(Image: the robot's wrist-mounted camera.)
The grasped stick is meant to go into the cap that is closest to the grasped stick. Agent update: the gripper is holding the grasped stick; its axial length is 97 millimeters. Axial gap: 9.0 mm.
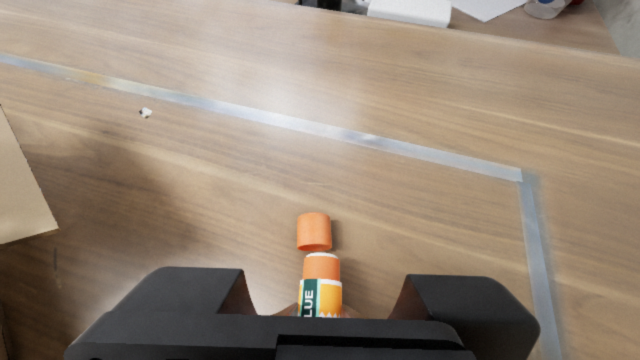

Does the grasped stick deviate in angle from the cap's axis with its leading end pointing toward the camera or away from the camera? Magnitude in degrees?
Away, 5°
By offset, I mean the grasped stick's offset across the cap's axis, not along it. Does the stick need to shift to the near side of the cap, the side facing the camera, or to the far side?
far
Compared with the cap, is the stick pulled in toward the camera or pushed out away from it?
Pulled in
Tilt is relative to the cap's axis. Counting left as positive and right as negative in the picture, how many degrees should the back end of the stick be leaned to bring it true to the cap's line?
-5°
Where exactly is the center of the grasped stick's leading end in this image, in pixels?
(321, 256)
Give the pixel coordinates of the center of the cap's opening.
(314, 247)
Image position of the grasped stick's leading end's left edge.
(305, 255)
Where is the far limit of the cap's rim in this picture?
(314, 251)
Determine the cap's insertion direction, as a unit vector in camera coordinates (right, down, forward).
[-0.03, -0.88, 0.48]
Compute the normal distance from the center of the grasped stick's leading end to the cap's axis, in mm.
14.7 mm
